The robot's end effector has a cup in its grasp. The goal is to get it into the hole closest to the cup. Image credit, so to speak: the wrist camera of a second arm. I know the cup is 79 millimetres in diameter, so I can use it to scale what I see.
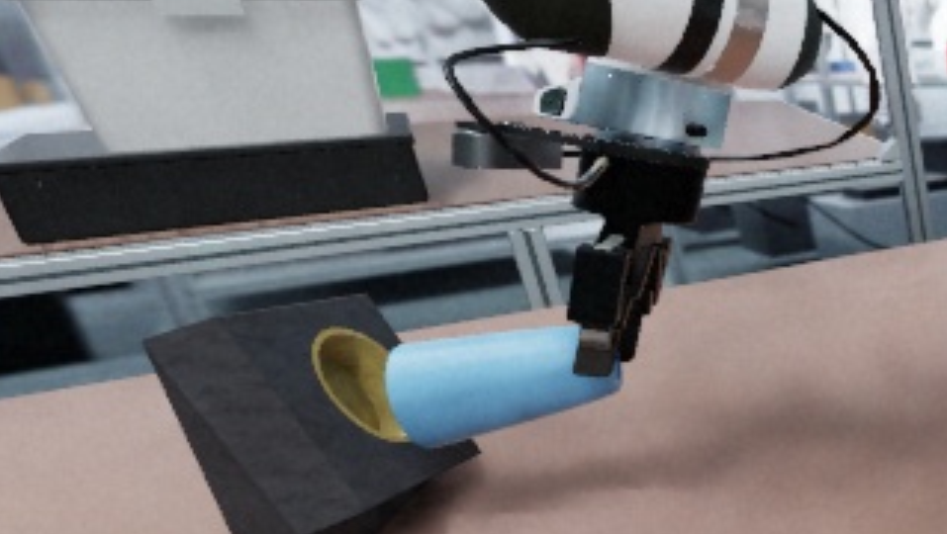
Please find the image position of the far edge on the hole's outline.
(405,373)
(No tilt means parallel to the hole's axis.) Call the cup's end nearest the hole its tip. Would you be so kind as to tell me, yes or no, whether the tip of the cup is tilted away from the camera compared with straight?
No
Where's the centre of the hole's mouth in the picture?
(372,385)
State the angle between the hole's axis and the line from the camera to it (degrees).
65.3°
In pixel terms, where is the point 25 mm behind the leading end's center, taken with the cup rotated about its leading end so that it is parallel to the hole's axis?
(459,380)
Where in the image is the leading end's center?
(417,396)
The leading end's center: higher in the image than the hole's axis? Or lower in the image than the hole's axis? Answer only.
lower
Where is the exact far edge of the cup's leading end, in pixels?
(441,386)
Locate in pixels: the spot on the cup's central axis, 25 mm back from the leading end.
(464,387)
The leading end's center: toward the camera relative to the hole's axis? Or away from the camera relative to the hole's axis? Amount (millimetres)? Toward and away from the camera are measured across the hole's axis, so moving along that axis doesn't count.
Hard to tell from this view: somewhere between 2.0 mm away and 16.0 mm away. I'd look again from closer, or from another side.
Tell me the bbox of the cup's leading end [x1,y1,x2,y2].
[384, 344, 447, 449]
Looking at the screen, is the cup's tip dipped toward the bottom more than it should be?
No
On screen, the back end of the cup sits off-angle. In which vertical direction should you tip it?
Up
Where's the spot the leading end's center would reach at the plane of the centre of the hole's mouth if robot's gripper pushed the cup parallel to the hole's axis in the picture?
(395,405)
